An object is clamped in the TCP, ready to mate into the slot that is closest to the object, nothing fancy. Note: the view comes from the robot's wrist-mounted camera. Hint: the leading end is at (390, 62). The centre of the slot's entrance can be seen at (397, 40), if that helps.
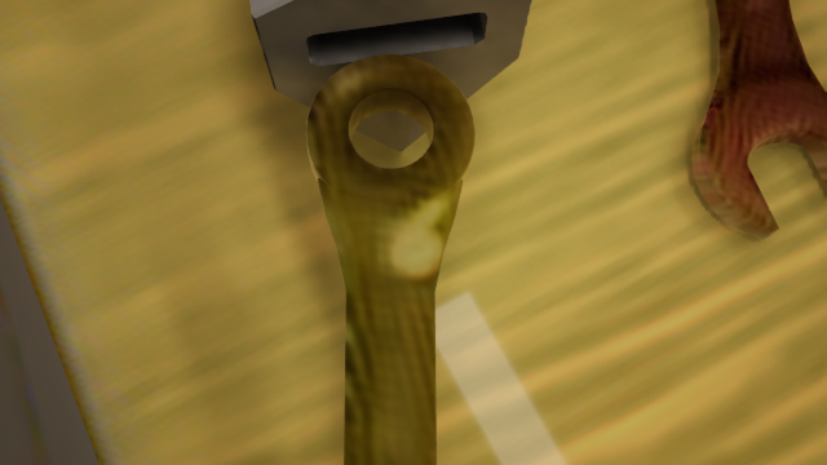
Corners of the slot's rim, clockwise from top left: (304, 36), (488, 11), (483, 43), (311, 67)
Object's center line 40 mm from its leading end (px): (391, 344)
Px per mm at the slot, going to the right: 7.4
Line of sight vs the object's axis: 63°
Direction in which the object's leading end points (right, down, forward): [-0.01, -0.96, 0.29]
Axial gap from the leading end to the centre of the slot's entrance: 0.3 mm
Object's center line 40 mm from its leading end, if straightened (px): (435, 340)
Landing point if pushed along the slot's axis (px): (389, 60)
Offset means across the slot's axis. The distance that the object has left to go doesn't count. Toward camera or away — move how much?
5.5 mm toward the camera.
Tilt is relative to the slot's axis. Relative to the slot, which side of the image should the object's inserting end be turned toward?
Left
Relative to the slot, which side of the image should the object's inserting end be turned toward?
Left
